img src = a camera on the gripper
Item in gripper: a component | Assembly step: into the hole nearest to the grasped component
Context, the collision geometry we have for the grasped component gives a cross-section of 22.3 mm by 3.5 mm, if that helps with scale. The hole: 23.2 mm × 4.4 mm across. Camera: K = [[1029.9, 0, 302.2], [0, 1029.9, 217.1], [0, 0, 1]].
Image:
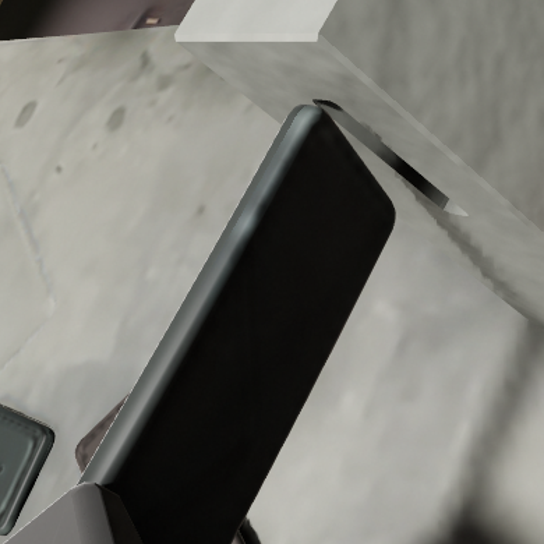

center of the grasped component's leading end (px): [354, 156]
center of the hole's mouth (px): [393, 160]
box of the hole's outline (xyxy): [312, 99, 468, 215]
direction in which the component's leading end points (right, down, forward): [0.47, -0.84, 0.27]
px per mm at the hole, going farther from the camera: 2.6
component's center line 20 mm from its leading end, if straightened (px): [258, 329]
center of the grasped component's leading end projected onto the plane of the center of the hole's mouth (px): [367, 133]
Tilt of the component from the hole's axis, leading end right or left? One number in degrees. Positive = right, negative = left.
0
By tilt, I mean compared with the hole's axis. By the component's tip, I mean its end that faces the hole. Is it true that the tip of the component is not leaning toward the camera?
Yes
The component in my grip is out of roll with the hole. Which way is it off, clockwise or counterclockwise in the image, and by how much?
Clockwise, by 19°.
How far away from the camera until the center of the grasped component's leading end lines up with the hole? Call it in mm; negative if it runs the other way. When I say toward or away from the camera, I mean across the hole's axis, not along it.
4.3
